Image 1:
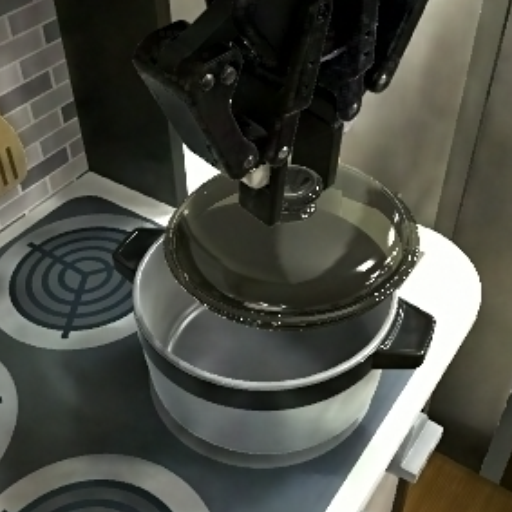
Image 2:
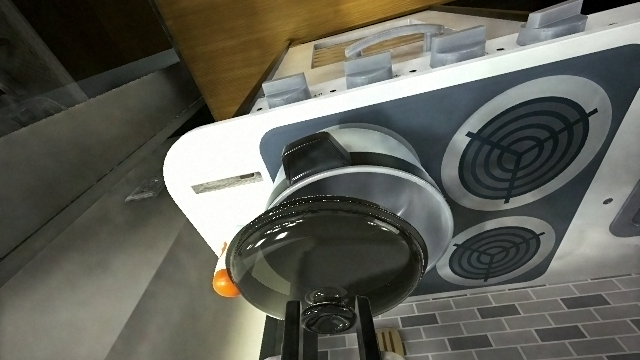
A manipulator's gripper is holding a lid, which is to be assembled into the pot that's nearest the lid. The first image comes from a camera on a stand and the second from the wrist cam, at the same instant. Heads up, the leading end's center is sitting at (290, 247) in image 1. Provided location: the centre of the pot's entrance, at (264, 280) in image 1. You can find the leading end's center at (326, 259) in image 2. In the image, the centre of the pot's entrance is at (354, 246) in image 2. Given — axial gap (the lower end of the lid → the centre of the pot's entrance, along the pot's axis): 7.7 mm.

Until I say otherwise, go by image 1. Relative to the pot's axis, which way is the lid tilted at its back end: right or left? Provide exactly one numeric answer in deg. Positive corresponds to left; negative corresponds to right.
2
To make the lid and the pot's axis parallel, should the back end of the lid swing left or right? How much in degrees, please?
Right, 2°
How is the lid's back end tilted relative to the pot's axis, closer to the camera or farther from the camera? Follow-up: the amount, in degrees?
Farther, 1°
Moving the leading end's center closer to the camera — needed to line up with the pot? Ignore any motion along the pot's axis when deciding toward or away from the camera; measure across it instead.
Yes
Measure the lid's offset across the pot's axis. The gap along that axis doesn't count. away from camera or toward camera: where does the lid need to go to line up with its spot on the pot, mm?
toward camera, 15 mm
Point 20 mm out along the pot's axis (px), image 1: (264, 248)
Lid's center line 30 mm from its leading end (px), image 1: (288, 196)
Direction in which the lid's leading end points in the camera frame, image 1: [0.06, 0.77, 0.64]
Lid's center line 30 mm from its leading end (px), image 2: (328, 307)
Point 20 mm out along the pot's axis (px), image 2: (358, 274)
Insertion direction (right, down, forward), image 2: [0.00, -0.59, 0.81]
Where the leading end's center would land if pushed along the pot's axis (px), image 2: (325, 249)
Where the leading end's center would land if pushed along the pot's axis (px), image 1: (289, 259)
